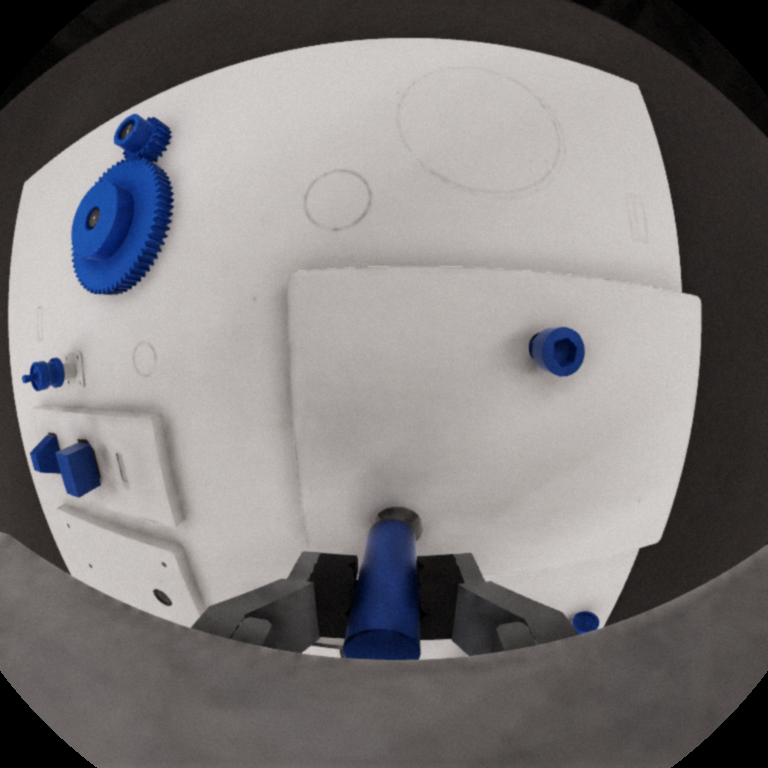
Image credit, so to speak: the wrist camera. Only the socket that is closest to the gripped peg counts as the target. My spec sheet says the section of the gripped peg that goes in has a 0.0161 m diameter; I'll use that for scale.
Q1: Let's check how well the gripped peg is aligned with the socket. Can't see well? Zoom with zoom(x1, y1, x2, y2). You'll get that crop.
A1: zoom(230, 450, 490, 710)
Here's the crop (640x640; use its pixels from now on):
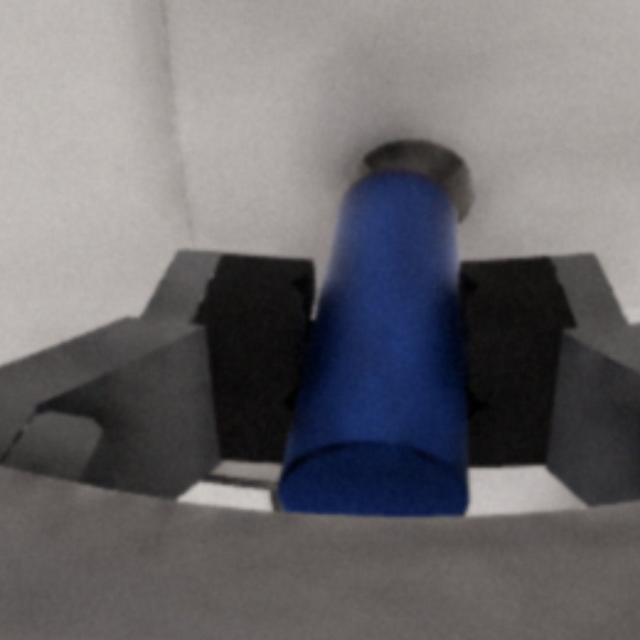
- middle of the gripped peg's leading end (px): (397, 218)
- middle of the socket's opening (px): (411, 192)
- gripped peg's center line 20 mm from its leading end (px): (390, 304)
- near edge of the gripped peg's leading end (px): (399, 166)
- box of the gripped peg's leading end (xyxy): [337, 167, 456, 265]
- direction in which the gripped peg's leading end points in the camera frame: [0.06, -0.07, 1.00]
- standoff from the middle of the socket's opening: 1.6 mm
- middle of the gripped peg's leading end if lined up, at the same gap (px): (411, 199)
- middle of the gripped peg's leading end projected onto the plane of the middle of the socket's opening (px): (397, 211)
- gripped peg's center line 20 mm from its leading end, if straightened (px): (390, 316)
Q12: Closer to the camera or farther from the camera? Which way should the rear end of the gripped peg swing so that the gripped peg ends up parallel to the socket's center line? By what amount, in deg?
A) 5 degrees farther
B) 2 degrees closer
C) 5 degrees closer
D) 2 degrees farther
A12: A
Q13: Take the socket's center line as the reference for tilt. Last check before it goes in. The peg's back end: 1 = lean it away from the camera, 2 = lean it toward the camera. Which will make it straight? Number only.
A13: 1
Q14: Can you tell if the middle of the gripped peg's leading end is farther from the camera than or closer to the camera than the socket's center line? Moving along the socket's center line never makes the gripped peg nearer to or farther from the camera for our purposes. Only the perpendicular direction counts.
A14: farther
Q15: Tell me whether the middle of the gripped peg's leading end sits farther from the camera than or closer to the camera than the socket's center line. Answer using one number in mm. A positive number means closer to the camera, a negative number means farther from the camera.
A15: -3.4
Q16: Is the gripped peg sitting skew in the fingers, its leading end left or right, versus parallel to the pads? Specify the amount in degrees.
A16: 2 degrees right
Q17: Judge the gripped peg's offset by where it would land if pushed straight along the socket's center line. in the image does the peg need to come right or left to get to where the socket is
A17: right
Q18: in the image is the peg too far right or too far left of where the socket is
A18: too far left
